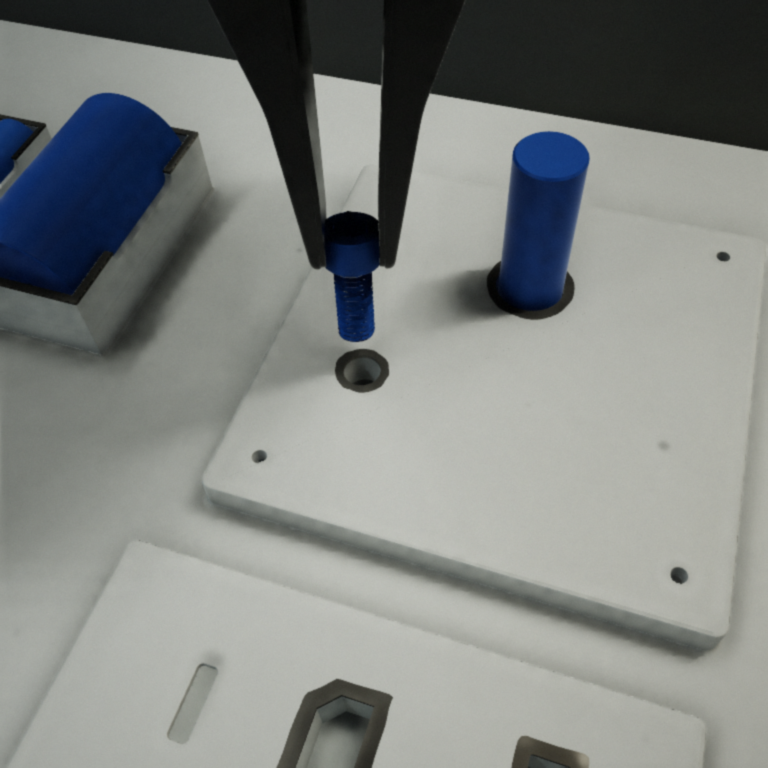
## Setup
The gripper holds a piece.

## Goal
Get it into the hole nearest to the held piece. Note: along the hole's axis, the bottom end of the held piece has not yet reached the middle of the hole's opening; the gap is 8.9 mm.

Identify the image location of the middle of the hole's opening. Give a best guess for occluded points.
(362, 370)

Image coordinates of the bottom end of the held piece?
(356, 331)

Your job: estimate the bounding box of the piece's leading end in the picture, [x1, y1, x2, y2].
[338, 320, 374, 343]

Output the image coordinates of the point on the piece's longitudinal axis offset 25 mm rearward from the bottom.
(352, 240)

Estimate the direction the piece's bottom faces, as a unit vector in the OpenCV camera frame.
[0.02, 0.72, 0.69]

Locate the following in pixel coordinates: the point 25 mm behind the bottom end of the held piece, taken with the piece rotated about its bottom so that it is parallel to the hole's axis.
(349, 255)

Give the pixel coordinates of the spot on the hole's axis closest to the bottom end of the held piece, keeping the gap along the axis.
(359, 346)

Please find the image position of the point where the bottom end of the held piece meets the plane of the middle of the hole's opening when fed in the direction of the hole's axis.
(359, 355)

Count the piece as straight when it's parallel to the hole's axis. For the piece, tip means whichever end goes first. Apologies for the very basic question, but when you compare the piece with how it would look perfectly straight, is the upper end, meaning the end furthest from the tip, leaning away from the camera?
Yes

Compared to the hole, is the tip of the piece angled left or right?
Left.

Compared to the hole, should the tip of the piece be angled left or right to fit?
Right.

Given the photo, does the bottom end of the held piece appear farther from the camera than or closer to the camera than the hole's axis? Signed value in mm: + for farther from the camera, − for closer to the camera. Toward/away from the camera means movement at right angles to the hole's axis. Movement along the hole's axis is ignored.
4.4

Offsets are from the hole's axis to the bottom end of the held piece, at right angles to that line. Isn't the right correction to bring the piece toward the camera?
Yes
